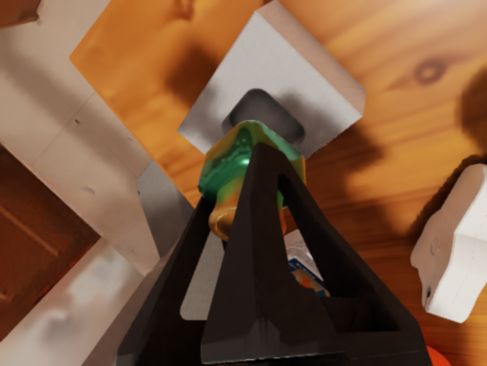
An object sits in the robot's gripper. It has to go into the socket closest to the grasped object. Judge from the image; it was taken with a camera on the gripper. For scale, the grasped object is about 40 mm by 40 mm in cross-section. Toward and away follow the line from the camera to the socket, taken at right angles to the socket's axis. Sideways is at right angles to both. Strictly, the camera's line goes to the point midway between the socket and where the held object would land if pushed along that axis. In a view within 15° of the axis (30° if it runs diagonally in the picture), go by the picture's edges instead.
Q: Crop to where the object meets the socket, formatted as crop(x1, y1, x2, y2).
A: crop(160, 0, 380, 220)
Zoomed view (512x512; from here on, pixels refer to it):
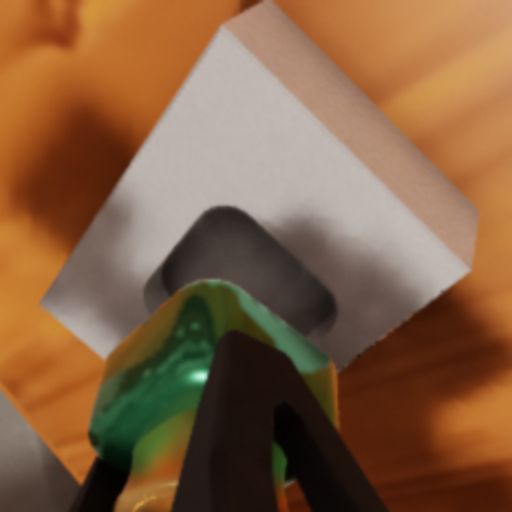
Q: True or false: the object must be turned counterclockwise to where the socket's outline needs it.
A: True
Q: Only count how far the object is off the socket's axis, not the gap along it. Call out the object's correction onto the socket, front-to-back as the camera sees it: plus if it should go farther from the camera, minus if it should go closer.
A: +5 mm
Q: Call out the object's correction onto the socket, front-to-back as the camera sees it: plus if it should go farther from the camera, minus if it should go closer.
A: +5 mm
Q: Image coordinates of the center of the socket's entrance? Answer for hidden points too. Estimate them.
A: (235, 305)
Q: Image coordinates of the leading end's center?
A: (218, 365)
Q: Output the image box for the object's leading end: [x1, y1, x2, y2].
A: [92, 259, 350, 444]
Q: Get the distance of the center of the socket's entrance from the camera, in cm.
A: 17.1 cm
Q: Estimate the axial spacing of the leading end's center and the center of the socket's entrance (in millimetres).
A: 29
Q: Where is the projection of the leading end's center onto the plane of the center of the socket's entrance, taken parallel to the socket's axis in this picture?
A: (258, 300)
